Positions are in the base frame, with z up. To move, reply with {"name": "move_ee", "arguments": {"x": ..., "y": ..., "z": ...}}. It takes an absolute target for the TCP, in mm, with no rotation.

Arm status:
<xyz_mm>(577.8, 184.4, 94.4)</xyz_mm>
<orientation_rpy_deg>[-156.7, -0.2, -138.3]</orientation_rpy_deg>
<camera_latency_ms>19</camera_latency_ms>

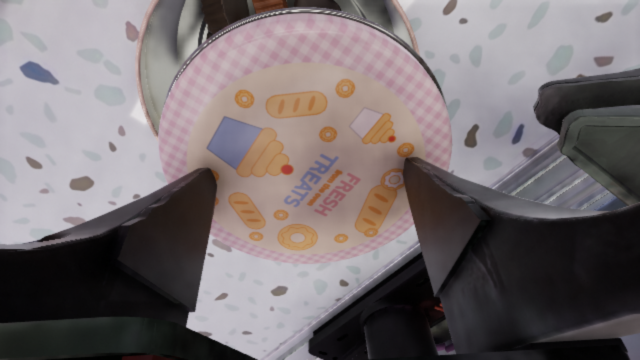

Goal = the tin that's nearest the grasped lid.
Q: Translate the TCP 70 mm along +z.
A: {"name": "move_ee", "arguments": {"x": 577.8, "y": 184.4, "z": 164.4}}
